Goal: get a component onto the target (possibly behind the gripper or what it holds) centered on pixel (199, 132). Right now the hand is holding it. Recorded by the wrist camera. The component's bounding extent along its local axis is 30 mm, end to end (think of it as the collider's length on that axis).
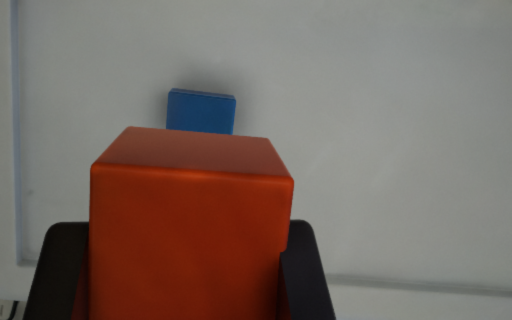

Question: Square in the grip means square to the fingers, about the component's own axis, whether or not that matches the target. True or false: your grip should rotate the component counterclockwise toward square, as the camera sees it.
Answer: True
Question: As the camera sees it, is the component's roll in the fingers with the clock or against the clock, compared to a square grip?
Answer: with the clock
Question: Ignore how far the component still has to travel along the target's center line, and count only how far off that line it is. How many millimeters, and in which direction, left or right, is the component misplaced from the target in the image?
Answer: 2.5 mm, right
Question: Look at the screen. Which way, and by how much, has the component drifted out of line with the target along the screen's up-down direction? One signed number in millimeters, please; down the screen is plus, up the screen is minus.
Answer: -10.0 mm
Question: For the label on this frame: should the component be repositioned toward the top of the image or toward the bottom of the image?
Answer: Bottom
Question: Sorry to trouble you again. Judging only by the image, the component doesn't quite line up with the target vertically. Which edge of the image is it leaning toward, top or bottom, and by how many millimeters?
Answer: Top, 10.0 mm
